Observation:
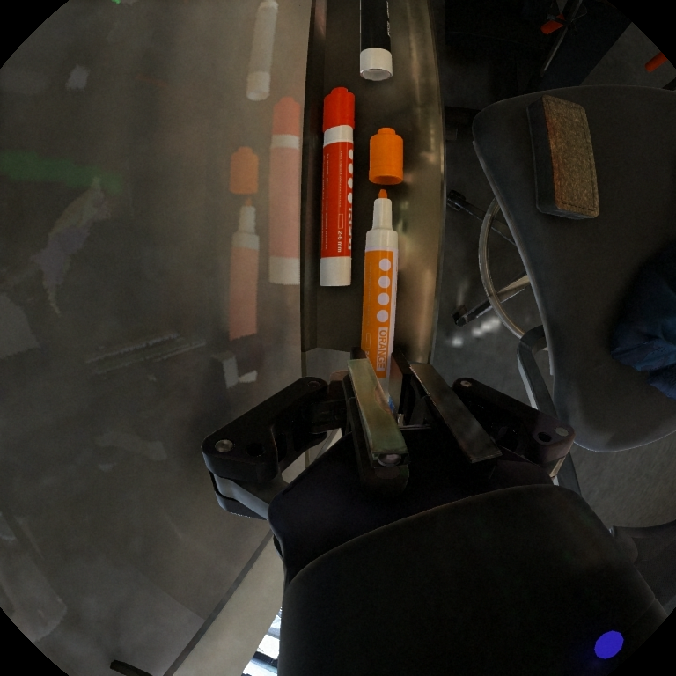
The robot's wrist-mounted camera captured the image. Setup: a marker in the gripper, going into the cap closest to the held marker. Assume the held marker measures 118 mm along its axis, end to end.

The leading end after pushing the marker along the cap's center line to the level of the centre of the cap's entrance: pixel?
(383, 182)
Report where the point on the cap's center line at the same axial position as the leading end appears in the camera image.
(385, 187)
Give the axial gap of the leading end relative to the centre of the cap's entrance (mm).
4.5
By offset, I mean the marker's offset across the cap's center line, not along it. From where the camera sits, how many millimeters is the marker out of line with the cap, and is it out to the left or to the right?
1.5 mm, to the left
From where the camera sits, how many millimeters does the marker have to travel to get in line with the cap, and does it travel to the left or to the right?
1.5 mm, to the right
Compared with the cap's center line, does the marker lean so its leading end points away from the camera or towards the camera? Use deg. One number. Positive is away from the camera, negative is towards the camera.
6
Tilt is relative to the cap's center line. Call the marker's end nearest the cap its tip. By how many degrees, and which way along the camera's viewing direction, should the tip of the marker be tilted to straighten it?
6° toward the camera
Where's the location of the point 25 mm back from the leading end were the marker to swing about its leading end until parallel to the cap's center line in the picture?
(382, 234)
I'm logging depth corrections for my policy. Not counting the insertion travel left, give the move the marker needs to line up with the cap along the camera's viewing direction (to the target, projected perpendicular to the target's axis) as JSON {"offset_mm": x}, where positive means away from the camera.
{"offset_mm": -4.3}
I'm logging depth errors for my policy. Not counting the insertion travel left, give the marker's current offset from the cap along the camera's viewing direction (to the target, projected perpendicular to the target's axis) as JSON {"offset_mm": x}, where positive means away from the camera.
{"offset_mm": 4.3}
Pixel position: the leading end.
(383, 190)
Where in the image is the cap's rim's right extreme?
(399, 180)
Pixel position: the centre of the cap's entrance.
(386, 180)
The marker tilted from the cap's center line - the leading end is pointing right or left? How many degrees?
1 deg left
